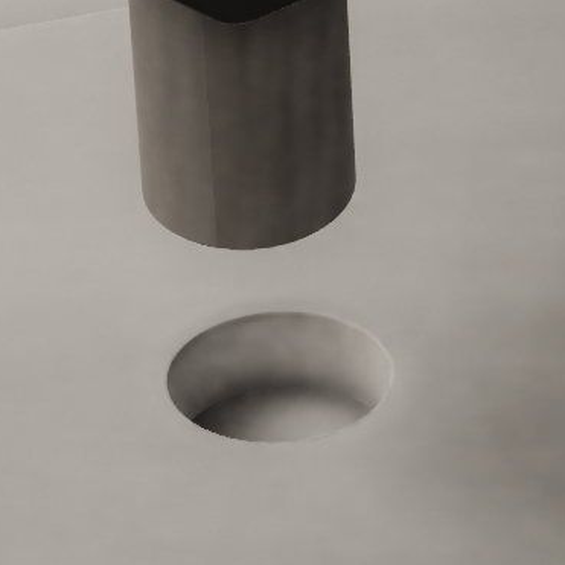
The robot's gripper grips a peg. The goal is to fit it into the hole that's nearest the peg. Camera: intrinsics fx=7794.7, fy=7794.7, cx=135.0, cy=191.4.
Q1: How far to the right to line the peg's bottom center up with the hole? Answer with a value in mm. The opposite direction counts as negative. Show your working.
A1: Bottom at [249, 187], hole at [279, 374]
Gap along the axis ≈ 21.5 mm
Pushed straight in, it lands at [263, 419]
Its miss has a component of 18.6 px to the left
Scale that way ≈ 12.99 px/mm
Offset = 18.6 / 12.99 = 1.4 mm
Answer: 1.4
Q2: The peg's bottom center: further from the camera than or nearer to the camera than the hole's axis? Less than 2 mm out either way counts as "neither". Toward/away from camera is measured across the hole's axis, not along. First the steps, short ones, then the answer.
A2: Bottom at [249, 187], hole at [279, 374]
Gap along the axis ≈ 21.5 mm
Pushed straight in, it lands at [263, 419]
Its miss has a component of 43.6 px nearer to the camera
Scale that way ≈ 7.55 px/mm
Offset = 43.6 / 7.55 = 5.8 mm
Answer: Nearer
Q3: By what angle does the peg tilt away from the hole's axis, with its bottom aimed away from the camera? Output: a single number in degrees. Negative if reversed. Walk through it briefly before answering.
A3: If it were straight, the peg would be seen about 56° from end-on
It's seen about 51° from end-on
Its upper end leans 56 - 51 = 5° nearer to the camera, so its bottom points further from the camera
Answer: 5
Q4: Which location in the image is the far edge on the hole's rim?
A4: [275, 310]
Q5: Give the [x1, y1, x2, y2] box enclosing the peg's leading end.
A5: [142, 121, 356, 254]
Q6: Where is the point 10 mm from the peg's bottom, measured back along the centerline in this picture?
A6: [242, 82]
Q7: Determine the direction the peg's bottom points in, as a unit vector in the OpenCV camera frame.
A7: [0.06, 0.78, 0.62]
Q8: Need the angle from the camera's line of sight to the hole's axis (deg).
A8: 55°
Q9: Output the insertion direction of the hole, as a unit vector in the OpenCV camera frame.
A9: [0.06, 0.83, 0.56]
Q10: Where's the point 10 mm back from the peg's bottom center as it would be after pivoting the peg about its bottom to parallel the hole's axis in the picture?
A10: [242, 75]
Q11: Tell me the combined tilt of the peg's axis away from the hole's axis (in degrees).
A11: 5°
